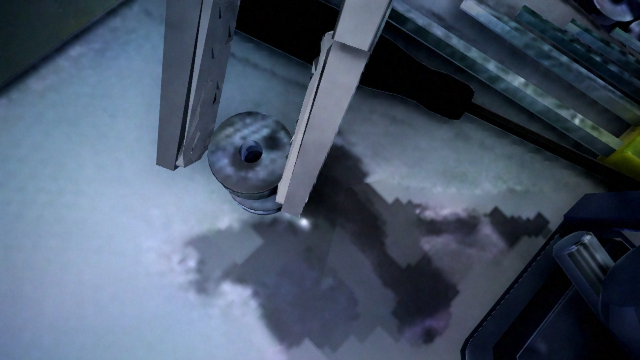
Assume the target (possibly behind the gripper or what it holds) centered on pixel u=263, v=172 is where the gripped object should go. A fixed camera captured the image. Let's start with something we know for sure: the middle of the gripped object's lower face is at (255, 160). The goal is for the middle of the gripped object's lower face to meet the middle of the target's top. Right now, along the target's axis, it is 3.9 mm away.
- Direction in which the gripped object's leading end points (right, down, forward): [-0.04, 0.22, 0.98]
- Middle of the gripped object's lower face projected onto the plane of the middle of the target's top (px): (255, 164)
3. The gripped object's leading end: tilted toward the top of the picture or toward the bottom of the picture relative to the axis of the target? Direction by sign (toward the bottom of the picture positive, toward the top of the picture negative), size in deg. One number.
1
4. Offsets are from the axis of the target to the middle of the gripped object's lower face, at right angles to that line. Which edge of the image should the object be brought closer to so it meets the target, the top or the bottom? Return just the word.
bottom
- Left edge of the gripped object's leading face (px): (214, 160)
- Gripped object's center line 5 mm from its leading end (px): (252, 155)
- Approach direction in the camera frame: [-0.10, 0.20, 0.97]
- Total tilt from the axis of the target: 4 deg
